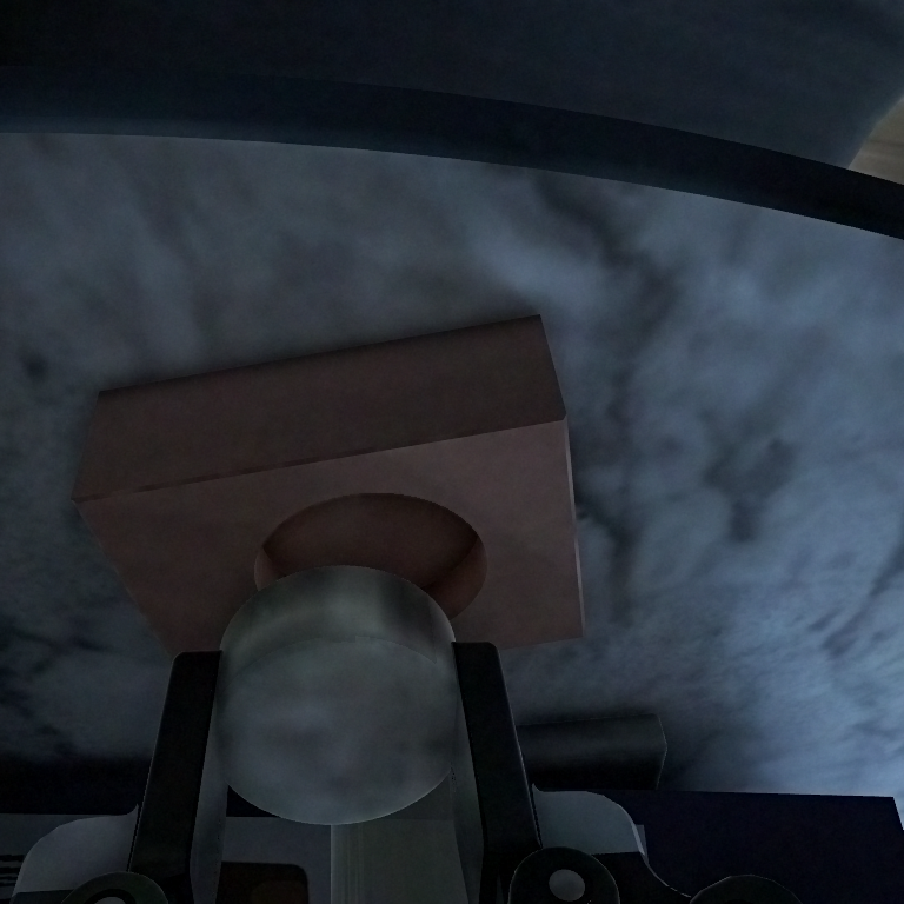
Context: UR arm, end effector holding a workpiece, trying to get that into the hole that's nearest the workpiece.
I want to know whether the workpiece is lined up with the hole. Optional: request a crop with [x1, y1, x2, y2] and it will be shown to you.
[40, 364, 580, 904]
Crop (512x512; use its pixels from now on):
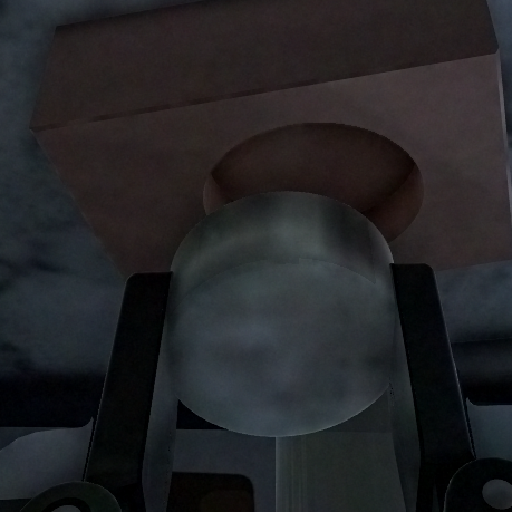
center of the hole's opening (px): [314, 199]
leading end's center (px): [283, 281]
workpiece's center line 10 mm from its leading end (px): [284, 325]
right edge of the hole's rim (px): [423, 195]
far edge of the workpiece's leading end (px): [286, 362]
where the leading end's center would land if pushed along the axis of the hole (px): [283, 222]
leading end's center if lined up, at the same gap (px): [317, 258]
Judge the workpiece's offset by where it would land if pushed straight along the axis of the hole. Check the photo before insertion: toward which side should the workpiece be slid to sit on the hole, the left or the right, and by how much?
The right, 6 mm
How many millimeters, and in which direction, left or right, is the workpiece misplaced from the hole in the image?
6 mm, left
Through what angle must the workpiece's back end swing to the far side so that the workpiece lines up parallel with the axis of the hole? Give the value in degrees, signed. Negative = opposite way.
14
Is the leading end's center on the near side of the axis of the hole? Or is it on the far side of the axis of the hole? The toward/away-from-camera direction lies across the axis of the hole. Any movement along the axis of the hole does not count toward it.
far side
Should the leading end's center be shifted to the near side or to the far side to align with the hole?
near side
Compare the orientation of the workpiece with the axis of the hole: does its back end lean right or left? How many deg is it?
1° right
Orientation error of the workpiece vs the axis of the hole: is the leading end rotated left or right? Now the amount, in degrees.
1° left
